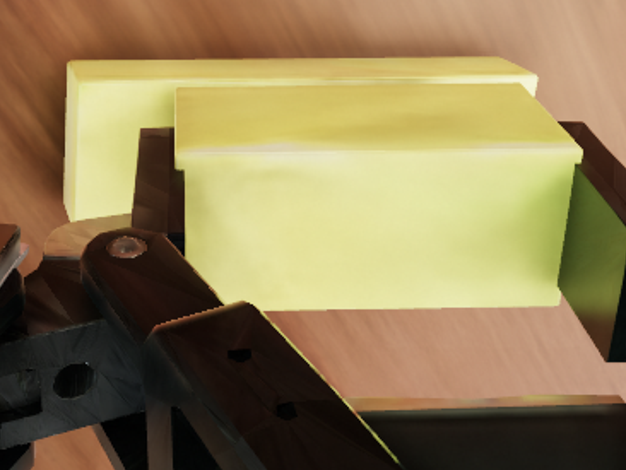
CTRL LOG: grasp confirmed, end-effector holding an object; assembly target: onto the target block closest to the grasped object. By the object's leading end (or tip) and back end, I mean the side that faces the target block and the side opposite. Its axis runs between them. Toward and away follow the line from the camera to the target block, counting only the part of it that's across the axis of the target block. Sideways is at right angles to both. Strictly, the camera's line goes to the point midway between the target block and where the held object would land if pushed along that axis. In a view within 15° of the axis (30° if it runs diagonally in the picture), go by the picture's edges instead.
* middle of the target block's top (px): [314, 152]
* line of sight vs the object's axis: 26.9°
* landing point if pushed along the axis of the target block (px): [326, 137]
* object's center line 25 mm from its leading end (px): [368, 224]
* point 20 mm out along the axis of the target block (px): [357, 197]
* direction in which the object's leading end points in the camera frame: [0.00, -0.39, 0.92]
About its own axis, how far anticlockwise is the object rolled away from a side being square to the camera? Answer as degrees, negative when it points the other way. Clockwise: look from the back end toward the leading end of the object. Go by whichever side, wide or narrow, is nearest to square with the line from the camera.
-20.2
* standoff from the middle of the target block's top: 9 mm
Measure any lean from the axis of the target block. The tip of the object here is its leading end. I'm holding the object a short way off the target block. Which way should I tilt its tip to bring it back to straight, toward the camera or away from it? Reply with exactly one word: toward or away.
toward
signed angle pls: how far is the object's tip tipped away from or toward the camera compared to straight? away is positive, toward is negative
+7.9°
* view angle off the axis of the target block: 31.2°
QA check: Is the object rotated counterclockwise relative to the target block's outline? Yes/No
Yes
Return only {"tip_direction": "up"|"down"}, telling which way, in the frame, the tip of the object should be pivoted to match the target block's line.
{"tip_direction": "down"}
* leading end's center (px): [344, 155]
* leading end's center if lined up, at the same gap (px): [332, 170]
